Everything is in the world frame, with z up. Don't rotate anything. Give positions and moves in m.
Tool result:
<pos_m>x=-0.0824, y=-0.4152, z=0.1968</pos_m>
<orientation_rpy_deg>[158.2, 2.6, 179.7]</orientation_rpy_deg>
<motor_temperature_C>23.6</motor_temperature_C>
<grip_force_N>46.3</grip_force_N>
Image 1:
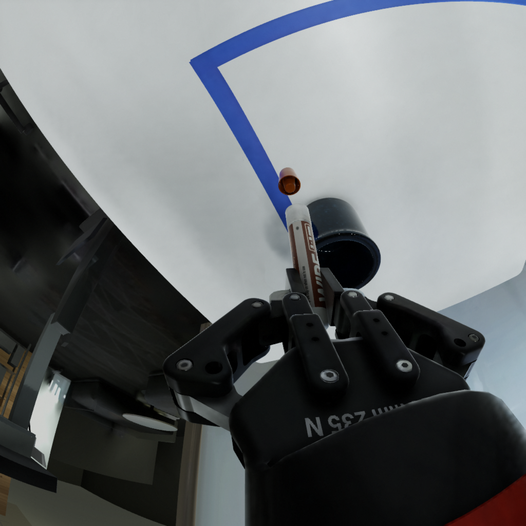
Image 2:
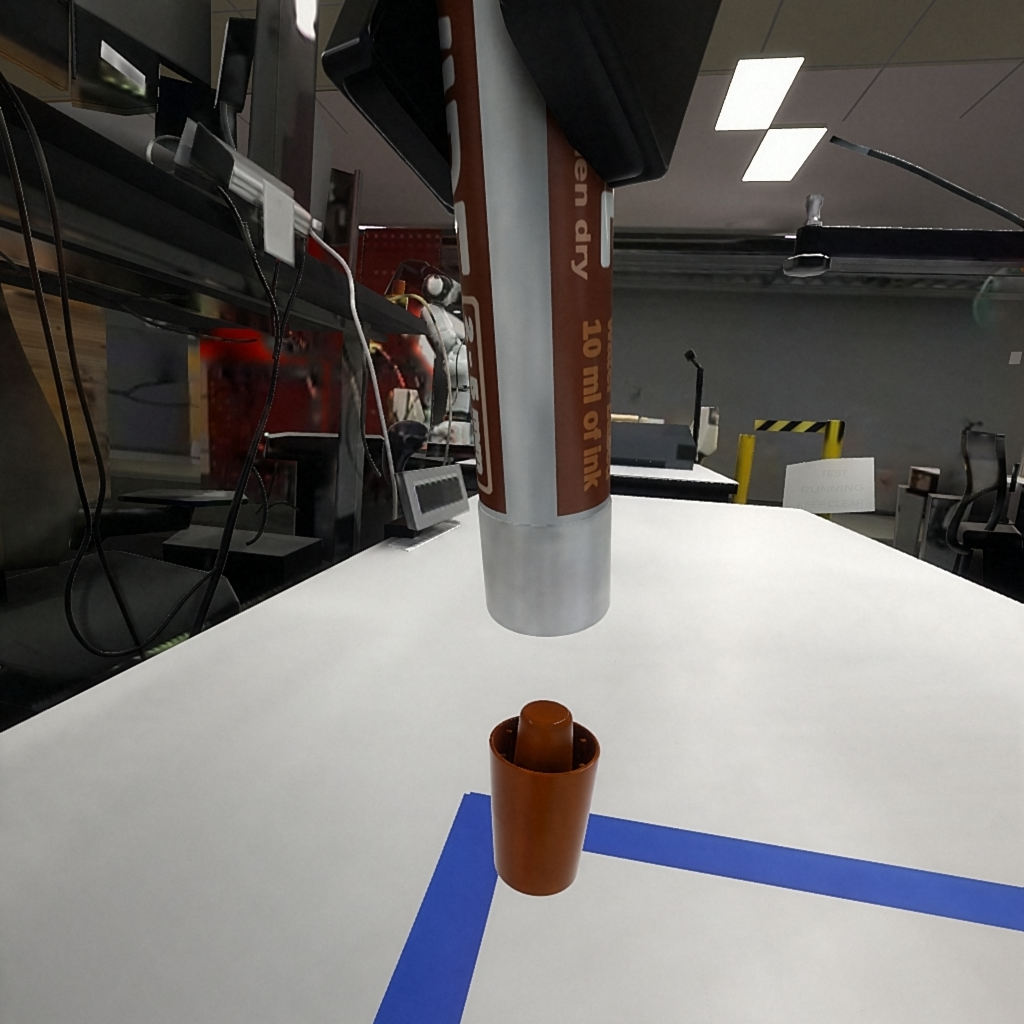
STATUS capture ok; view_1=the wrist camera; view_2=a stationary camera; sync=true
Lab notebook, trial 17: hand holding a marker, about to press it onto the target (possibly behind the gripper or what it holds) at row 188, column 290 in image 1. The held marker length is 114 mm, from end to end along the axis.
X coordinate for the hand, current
-0.0824 m
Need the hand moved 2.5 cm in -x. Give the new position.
x=-0.1074, y=-0.4152, z=0.1968
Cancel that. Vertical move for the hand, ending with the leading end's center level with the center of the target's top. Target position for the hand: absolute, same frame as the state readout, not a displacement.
x=-0.0824, y=-0.4152, z=0.1749
